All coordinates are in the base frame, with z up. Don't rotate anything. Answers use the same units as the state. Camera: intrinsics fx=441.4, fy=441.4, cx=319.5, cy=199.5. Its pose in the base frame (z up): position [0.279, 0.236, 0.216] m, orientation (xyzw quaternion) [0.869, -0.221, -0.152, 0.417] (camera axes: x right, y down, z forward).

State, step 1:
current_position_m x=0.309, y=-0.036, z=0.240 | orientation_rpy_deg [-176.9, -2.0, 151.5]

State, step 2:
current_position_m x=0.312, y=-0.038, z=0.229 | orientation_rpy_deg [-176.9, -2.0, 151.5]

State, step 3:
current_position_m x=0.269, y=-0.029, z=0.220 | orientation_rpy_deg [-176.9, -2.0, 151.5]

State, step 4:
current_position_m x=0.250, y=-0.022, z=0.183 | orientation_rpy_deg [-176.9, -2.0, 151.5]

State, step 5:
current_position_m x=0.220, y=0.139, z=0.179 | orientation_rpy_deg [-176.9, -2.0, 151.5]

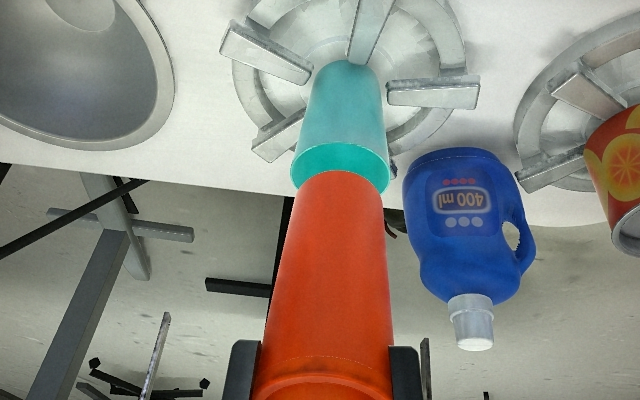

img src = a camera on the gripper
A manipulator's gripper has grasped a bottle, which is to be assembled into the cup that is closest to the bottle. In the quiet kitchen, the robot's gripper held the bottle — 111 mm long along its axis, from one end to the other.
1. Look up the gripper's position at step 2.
x=0.312, y=-0.038, z=0.229
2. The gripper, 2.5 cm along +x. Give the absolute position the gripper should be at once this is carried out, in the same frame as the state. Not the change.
x=0.245, y=0.139, z=0.179
